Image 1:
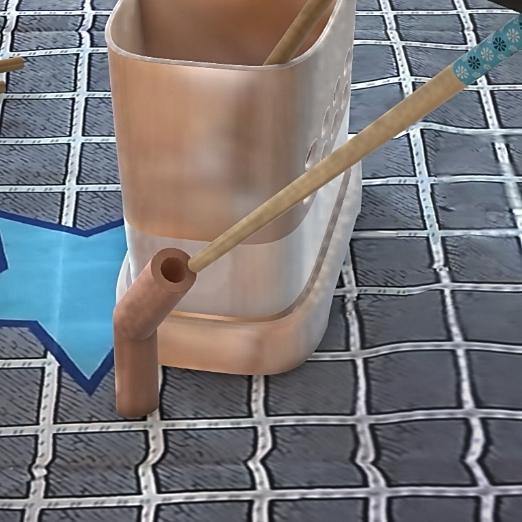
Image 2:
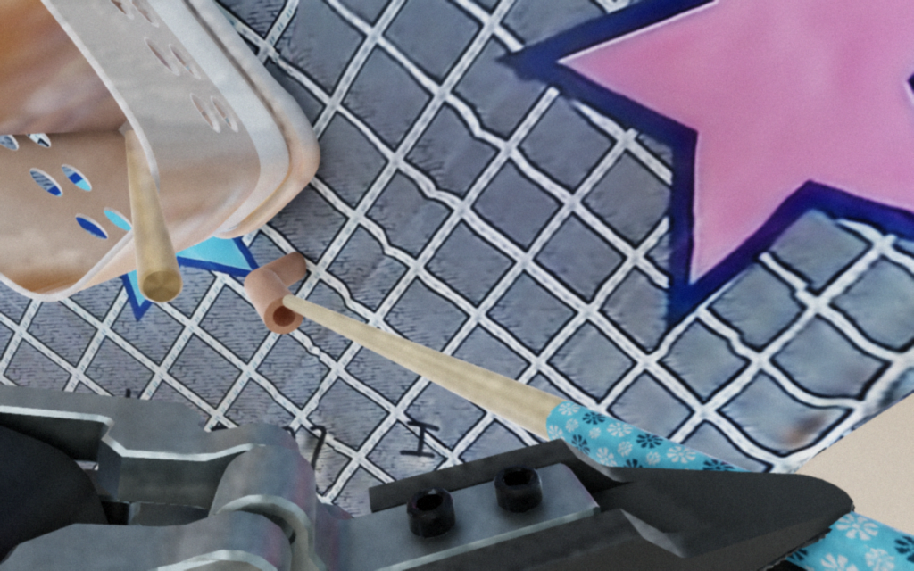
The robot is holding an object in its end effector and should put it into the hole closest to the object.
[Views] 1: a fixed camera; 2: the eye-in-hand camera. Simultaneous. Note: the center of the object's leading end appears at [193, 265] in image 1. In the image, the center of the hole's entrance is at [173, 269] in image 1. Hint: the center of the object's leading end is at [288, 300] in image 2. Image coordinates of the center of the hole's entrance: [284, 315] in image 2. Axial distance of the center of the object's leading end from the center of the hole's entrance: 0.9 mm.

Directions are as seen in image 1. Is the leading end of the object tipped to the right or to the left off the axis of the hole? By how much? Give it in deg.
11° left
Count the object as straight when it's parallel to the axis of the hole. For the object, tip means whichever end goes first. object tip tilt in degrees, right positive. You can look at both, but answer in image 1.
-11
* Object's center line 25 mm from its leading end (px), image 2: [309, 310]
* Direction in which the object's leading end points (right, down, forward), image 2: [-0.58, -0.13, 0.80]
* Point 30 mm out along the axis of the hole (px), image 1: [201, 235]
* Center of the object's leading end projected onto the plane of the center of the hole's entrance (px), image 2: [287, 300]
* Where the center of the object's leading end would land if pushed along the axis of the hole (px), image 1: [192, 266]
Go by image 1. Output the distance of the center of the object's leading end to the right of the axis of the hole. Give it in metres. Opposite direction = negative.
0.0069
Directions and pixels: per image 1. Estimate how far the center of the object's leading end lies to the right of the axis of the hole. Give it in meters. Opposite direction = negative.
0.0069
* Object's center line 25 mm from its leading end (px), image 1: [229, 240]
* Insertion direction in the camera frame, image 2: [-0.50, -0.29, 0.82]
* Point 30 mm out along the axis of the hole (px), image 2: [303, 342]
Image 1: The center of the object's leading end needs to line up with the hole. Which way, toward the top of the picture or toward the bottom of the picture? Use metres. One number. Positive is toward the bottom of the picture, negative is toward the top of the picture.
0.0022
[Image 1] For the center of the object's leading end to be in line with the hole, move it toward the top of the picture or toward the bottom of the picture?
Down
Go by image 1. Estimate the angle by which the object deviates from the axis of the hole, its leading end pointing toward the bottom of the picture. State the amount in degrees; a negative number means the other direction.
0
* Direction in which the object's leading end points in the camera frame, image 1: [-0.51, 0.35, 0.79]
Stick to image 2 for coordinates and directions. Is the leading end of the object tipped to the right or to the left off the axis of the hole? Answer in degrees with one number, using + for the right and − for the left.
-6
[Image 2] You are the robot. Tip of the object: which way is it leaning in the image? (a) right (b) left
b
